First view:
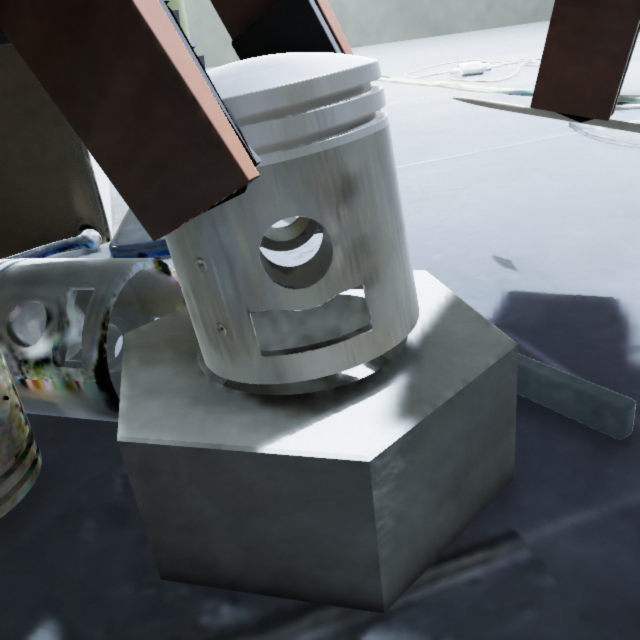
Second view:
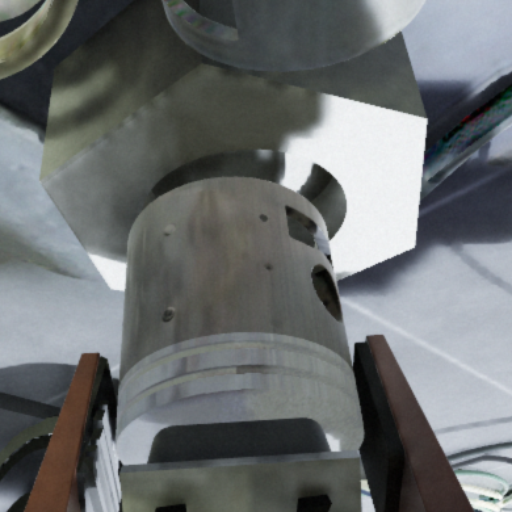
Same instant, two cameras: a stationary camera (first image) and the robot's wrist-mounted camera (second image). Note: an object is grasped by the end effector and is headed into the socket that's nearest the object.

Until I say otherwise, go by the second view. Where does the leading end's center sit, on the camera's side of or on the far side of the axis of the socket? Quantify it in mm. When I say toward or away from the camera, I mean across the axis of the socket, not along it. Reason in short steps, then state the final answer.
The second view: leading end at [228, 248], socket at [244, 219]
The first view: leading end at [310, 327], socket at [302, 336]
Let g be the gap along the axis, d the offset away from the second view's camera, and s the offset to the right in the second view
s ≈ -5.2 mm
In the second view it looks 8.0 mm out along the axis: 0.81 g + 0.59 d + 0.01 s = 8.0
In the first view it looks 2.5 mm across the axis (right is positive): 0.88 d + 0.47 s = 2.5
Solving: g = 5.8 mm, d = 5.6 mm
So: 5.6 mm to the far side
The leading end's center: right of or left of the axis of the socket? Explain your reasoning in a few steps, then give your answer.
Leading end at [228, 248], socket at [244, 219]
Gap along the axis ≈ 5.9 mm
Pushed straight in, it lands at [227, 231]
Its miss has a component of 18.2 px left
Scale that way ≈ 3.47 px/mm
Offset = 18.2 / 3.47 = 5.2 mm
So: left
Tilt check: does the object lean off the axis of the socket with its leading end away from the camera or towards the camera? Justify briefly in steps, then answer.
Leading end at [228, 248]
50 mm back along its center line: [238, 408]
If it were straight, that would be at [237, 417]
The difference has a component of 7.6 px towards the camera
At about 1.44 px/mm, that's 7.6 / 1.44 = 5.3 mm
Its tail end leans asin(5.3 / 50) = 6° that way, so its leading end points away from the camera
So: away
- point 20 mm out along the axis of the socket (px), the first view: [292, 269]
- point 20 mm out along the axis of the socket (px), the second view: [249, 279]
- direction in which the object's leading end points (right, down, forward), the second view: [-0.05, -0.78, 0.63]
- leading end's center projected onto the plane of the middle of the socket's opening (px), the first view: [313, 347]
